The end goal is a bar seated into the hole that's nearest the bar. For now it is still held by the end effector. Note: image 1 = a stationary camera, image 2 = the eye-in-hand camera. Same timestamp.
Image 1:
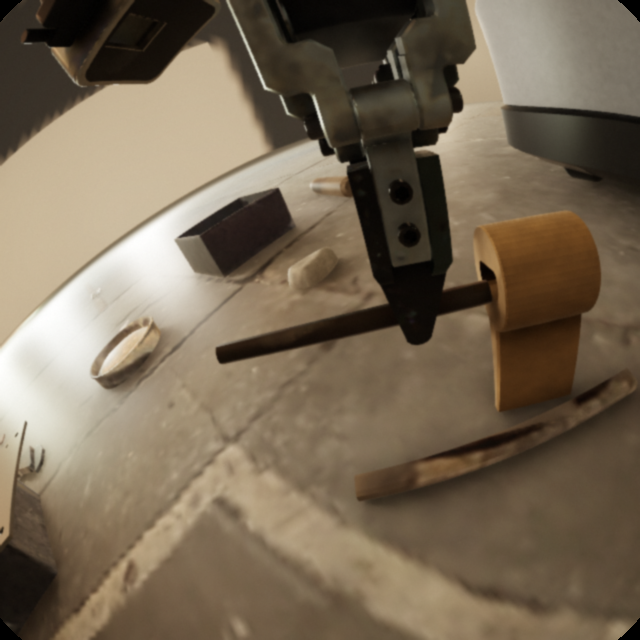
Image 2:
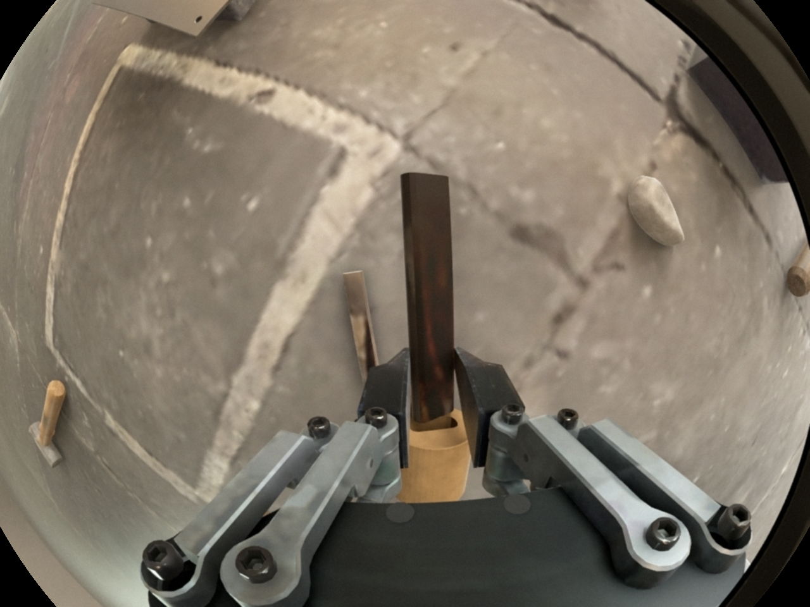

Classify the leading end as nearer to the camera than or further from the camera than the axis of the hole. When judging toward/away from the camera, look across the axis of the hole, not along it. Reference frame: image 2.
further
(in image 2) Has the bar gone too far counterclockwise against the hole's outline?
Yes
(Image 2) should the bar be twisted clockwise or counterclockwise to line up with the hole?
clockwise
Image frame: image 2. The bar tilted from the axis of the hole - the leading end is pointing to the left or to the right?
right
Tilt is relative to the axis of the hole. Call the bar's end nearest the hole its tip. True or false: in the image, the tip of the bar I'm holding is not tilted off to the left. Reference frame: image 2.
True
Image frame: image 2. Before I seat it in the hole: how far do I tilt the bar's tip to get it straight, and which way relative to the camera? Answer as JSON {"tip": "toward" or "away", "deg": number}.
{"tip": "toward", "deg": 1.5}
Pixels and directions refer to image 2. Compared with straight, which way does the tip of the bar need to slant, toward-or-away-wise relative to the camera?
Toward the camera
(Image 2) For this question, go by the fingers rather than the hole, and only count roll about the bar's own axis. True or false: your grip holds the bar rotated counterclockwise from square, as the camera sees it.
True
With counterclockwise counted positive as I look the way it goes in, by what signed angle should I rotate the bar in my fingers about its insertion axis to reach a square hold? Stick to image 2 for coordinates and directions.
-33.7°
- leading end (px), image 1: (482, 291)
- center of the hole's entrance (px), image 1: (488, 279)
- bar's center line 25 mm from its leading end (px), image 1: (416, 308)
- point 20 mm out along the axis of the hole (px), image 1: (433, 290)
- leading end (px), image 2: (433, 413)
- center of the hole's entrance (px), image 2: (433, 423)
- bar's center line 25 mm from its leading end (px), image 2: (432, 362)
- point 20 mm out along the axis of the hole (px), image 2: (436, 383)
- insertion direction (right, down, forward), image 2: [-0.04, 0.98, 0.18]
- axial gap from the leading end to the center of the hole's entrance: 2.3 mm
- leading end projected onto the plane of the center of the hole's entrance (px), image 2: (433, 418)
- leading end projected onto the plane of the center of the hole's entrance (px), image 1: (488, 290)
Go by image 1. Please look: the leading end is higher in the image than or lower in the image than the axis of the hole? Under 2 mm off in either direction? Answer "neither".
lower
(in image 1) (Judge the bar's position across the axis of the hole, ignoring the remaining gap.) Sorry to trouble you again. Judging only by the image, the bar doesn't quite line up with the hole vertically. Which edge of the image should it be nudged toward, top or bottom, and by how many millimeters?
Top, 3.8 mm
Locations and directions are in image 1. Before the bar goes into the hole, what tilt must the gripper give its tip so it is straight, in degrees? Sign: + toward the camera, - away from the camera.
+4.6°
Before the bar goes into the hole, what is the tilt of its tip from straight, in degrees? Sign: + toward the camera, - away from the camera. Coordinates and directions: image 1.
-4.6°
